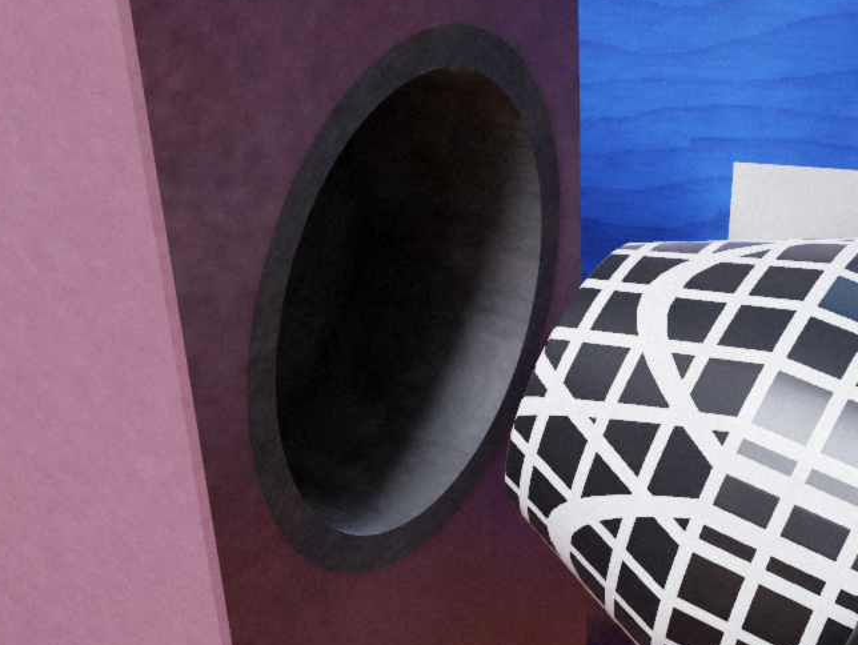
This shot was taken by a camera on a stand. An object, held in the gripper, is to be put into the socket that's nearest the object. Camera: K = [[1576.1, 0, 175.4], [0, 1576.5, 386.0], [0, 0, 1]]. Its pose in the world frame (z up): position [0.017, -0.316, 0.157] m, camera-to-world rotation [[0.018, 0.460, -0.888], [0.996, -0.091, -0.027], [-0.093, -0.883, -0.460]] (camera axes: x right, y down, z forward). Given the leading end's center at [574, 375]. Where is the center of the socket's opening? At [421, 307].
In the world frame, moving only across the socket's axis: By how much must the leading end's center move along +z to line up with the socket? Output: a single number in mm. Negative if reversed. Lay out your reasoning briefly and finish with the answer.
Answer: Move toward the bottom of the picture ≈ -2.5 mm, along [0.37, -0.33, -0.87]
Move to the far side ≈ 0.2 mm, along [-0.64, 0.58, -0.50]
z: -2.5 × -0.87 + 0.2 × -0.5 = 2.1 mm
=> 2.1
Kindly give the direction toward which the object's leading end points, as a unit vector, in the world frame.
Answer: [-0.61, -0.76, 0.21]
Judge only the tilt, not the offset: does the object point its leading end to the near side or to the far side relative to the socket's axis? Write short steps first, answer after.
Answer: If it were straight, the object would be seen about 66° from end-on
It's seen about 75° from end-on
Its rear end leans 75 - 66 = 9° to the far side, so its leading end points to the near side
=> near side
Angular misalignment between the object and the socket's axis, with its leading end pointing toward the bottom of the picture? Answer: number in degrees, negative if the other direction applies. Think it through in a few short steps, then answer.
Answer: Leading end at [574, 375]
20 mm back along its center line: [798, 473]
If it were straight, that would be at [803, 435]
The difference has a component of 39.6 px toward the bottom of the picture
At about 12.5 px/mm, that's 39.6 / 12.5 = 3.2 mm
Its rear end leans asin(3.2 / 20) = 9° that way, so its leading end points toward the top of the picture
=> -9
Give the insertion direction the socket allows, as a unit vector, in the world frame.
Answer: [-0.67, -0.74, 0.00]
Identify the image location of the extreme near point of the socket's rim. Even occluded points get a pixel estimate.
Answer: [289, 272]
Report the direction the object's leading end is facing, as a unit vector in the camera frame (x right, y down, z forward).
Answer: [-0.79, -0.40, 0.46]
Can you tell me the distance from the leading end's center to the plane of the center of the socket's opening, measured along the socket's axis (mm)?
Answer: 16.6 mm
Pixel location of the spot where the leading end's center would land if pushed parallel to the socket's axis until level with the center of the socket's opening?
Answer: [413, 333]
